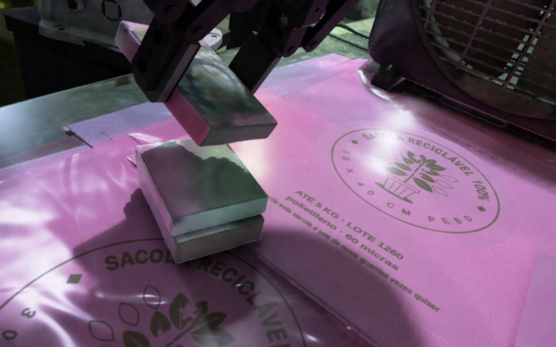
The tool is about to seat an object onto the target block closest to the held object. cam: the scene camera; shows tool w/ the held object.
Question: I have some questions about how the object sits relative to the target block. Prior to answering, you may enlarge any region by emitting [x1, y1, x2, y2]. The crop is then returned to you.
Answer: [110, 20, 400, 310]
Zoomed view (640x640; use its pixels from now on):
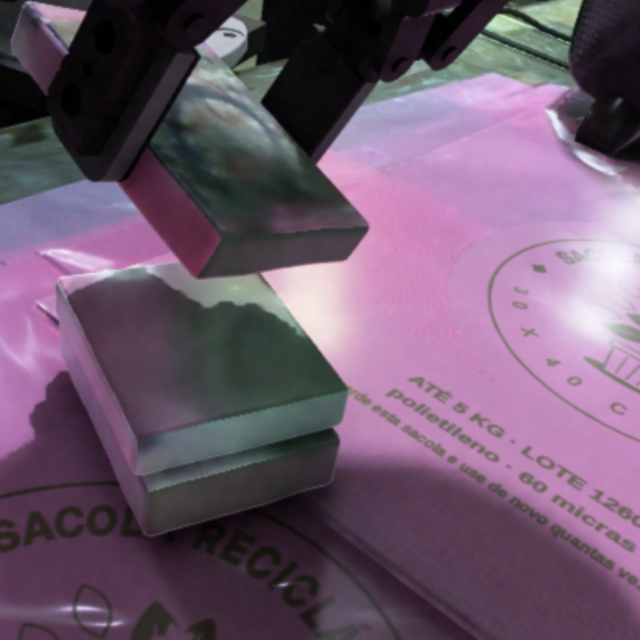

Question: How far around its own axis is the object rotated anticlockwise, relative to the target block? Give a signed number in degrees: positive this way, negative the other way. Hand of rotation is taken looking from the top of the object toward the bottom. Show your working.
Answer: Across its bottom, its midline runs from [99, 60] to [278, 274]
Matched to the target block, that would run from [137, 69] to [240, 273]
So it's rolled about 17° anticlockwise
Final answer: 17

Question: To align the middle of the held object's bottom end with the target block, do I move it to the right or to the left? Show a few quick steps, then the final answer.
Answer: Bottom at [184, 161], target block at [199, 329]
Gap along the axis ≈ 46.9 mm
Pushed straight on, it lands at [173, 311]
Its miss has a component of 27.1 px to the left
Scale that way ≈ 3.64 px/mm
Offset = 27.1 / 3.64 = 7.4 mm
Final answer: Right

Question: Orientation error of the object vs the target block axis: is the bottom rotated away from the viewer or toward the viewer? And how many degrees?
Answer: Away, 3°

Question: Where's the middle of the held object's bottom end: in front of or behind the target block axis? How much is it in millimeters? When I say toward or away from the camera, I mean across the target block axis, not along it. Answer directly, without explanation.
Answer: Behind, 7.5 mm

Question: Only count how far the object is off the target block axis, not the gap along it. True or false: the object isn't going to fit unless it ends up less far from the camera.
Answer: True

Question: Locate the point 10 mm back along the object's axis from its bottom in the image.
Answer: [201, 130]

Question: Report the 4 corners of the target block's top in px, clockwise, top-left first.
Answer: [52, 275], [245, 249], [354, 388], [135, 440]

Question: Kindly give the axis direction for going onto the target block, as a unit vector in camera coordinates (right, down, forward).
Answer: [-0.19, 0.79, 0.58]
